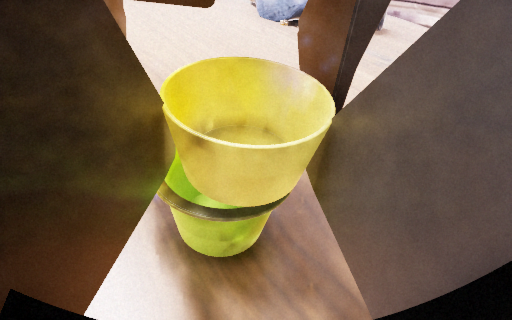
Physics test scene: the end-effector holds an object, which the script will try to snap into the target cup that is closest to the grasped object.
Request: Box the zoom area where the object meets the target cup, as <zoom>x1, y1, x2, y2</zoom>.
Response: <zoom>130, 20, 380, 270</zoom>
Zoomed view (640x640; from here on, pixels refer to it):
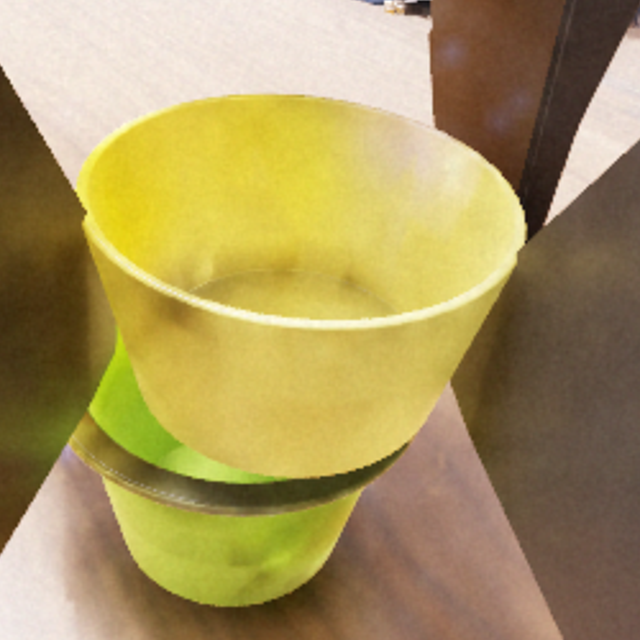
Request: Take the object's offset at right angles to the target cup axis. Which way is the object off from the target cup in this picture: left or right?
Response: right
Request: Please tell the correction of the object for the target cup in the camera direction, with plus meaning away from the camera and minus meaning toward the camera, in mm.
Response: +5 mm
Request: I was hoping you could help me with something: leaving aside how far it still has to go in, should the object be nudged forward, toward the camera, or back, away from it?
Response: back
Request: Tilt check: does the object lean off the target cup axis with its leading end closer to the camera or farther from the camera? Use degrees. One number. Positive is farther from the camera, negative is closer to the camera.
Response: 3.6
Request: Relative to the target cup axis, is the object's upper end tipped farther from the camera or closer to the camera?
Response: Closer
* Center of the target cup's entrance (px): [242, 361]
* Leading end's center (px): [289, 360]
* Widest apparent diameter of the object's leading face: 303 px
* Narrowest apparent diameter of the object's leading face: 208 px
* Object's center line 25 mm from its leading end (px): [304, 207]
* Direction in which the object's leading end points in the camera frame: [-0.10, 0.73, 0.67]
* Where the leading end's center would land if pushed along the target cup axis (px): [286, 386]
